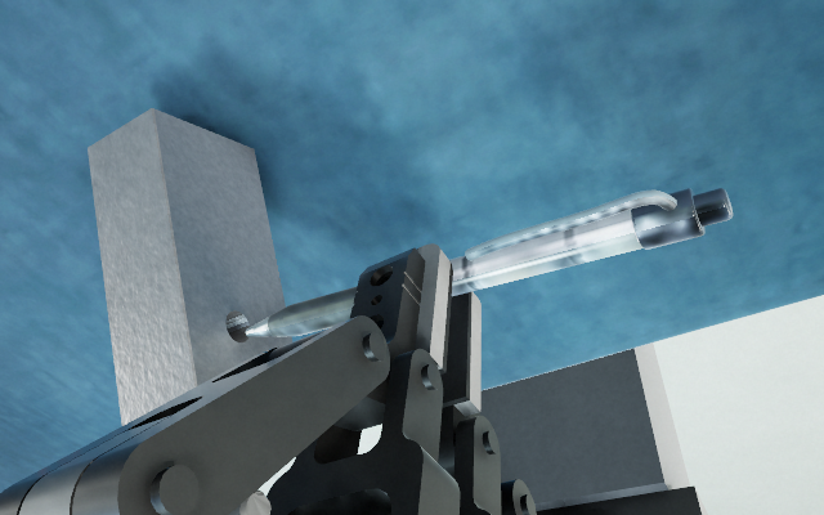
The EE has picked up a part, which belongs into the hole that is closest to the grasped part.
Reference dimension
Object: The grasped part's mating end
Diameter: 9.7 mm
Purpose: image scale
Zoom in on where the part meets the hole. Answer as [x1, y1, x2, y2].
[170, 240, 320, 390]
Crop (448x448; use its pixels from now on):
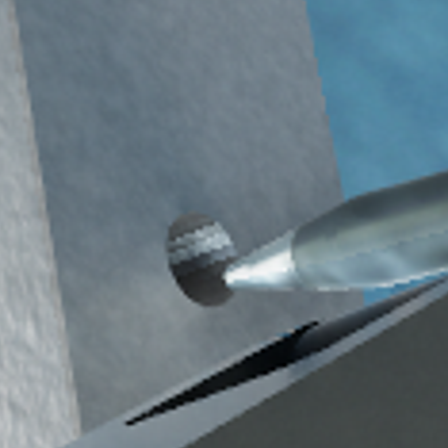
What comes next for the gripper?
Swing the part's rear end 4° toward the top of the picture and 8° to the far side, pivoting on its leading end. Shift the part 3.0 mm toward the top of the picture and 2.1 mm to the near side. Then guide it straight in.
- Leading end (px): (234, 277)
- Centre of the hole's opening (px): (203, 259)
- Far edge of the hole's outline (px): (233, 248)
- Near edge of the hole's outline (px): (170, 271)
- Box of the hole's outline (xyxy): [166, 211, 238, 307]
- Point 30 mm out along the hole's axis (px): (425, 173)
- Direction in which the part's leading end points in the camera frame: [-0.82, 0.25, 0.52]
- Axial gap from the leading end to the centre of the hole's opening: 1.3 mm
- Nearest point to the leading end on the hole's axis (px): (212, 255)
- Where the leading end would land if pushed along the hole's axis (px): (225, 281)
